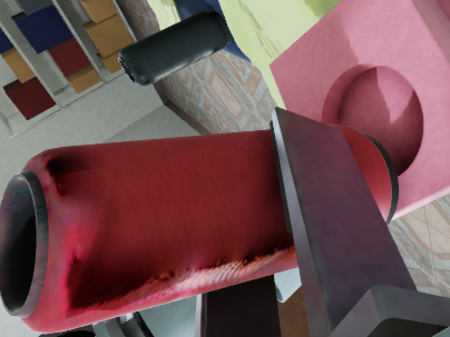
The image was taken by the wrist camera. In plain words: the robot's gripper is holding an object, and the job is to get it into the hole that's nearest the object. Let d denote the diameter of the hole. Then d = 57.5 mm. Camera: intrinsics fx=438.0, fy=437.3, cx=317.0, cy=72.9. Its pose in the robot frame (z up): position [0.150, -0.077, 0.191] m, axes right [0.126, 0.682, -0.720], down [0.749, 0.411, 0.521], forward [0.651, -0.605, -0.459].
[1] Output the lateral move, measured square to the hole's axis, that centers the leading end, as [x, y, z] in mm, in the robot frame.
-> [-22.9, -6.9, -18.8]
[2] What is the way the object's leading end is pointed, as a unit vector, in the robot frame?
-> [0.64, 0.03, -0.77]
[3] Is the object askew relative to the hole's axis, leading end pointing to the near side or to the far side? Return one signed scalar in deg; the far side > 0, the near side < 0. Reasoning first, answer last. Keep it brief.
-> If it were straight, the object would be seen about 36° from end-on
It's seen about 37° from end-on
Its back end leans 37 - 36 = 1° to the far side, so its leading end points to the near side
=> -1
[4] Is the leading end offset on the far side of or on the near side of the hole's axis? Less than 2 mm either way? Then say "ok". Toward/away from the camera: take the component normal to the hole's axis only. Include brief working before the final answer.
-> Leading end at x=352, y=183, hole at x=368, y=122
Gap along the axis ≈ 2.5 mm
Pushed straight in, it lands at x=355, y=183
Its miss has a component of 21.0 px to the far side
Scale that way ≈ 1.73 px/mm
Offset = 21.0 / 1.73 = 12.1 mm
=> far side
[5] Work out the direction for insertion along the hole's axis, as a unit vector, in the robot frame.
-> [0.64, 0.00, -0.77]
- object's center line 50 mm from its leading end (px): x=276, y=197
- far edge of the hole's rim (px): x=321, y=130
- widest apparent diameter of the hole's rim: 121 px
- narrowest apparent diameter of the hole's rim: 102 px
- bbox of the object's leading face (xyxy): [312, 130, 399, 239]
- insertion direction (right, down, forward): [0.63, 0.07, 0.77]
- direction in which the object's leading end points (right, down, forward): [0.66, 0.09, 0.75]
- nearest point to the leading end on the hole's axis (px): x=365, y=122
